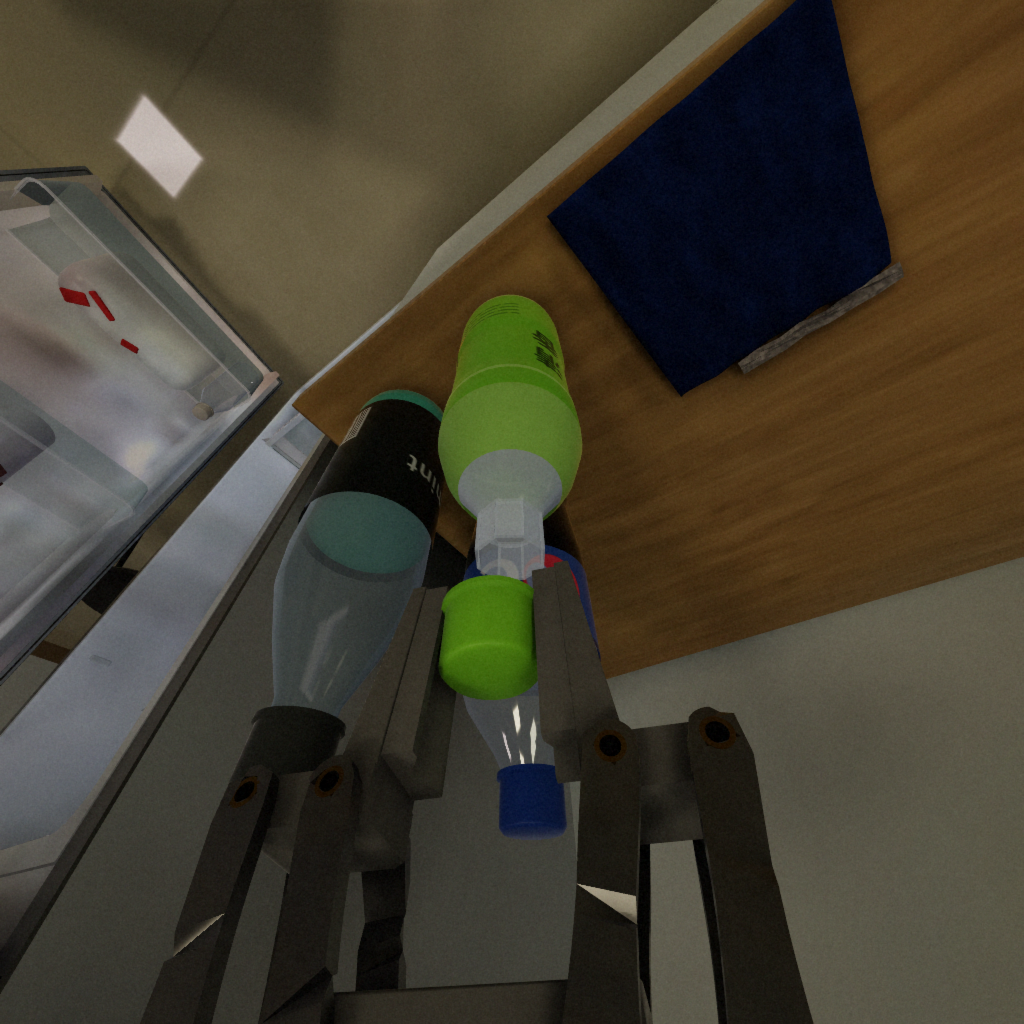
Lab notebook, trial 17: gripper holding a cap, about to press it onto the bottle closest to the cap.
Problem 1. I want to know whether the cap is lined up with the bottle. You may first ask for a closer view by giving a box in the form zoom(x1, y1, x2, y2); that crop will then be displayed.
zoom(360, 510, 570, 720)
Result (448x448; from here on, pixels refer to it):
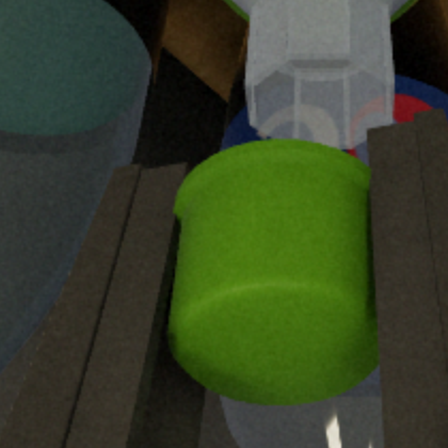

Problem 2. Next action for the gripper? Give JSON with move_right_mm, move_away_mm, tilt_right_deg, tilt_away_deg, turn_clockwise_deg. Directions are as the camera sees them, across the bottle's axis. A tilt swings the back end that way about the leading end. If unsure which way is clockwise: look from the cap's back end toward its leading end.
{"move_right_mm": 5.7, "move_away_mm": -0.3, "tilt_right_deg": -1, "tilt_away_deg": 5, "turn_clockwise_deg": 0}
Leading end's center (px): (282, 214)
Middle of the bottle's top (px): (320, 104)
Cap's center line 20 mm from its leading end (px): (280, 333)
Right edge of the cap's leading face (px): (390, 214)
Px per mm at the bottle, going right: 5.8
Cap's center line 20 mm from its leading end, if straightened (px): (278, 340)
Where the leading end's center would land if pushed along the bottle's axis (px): (287, 105)
